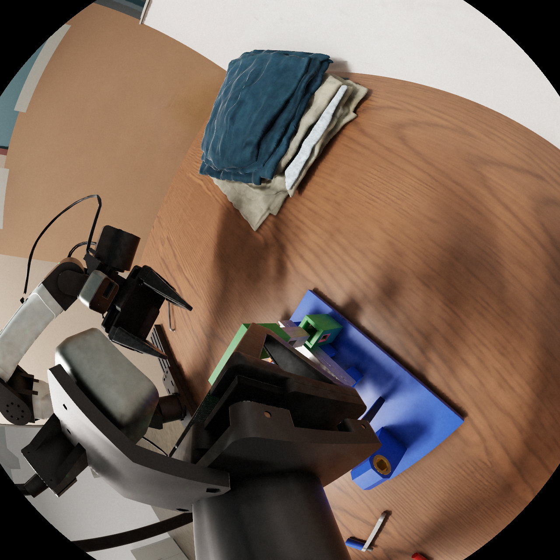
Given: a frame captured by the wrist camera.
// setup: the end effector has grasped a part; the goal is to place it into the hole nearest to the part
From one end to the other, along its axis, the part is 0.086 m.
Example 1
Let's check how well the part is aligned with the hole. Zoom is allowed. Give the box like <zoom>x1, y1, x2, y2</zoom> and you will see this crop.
<zoom>240, 270, 340, 370</zoom>
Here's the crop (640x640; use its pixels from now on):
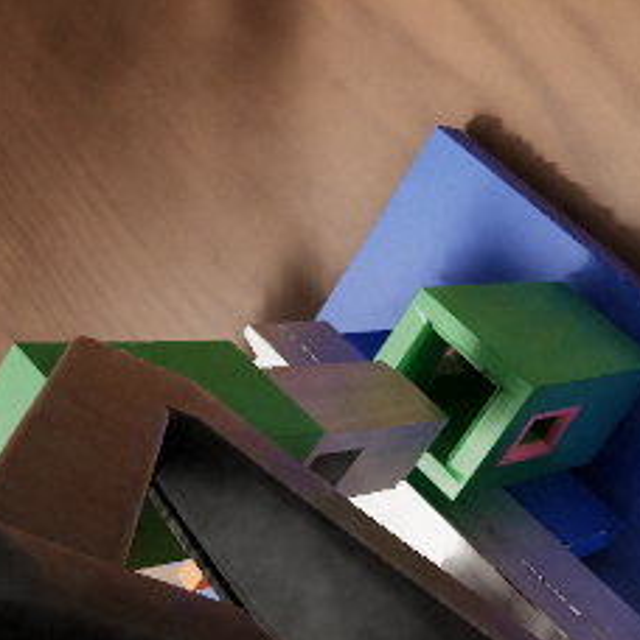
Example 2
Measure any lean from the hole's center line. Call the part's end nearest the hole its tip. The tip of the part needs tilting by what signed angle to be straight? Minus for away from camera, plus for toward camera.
+5°
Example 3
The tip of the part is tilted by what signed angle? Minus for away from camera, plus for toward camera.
-5°
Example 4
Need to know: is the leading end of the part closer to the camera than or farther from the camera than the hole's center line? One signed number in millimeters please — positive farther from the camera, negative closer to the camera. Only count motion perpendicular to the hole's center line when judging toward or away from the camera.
-1.7
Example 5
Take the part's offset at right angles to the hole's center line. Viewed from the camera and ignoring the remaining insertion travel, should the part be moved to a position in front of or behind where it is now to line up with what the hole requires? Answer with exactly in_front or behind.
behind
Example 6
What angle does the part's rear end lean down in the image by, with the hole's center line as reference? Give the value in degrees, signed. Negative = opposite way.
-1
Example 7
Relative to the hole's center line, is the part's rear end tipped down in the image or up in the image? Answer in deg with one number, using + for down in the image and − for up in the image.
-1
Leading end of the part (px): [405, 422]
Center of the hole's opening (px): [437, 393]
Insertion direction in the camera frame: [0.62, 0.10, 0.78]
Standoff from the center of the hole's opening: 12.9 mm
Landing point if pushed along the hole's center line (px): [449, 414]
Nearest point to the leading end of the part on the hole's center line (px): [393, 400]
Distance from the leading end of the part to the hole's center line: 4.0 mm
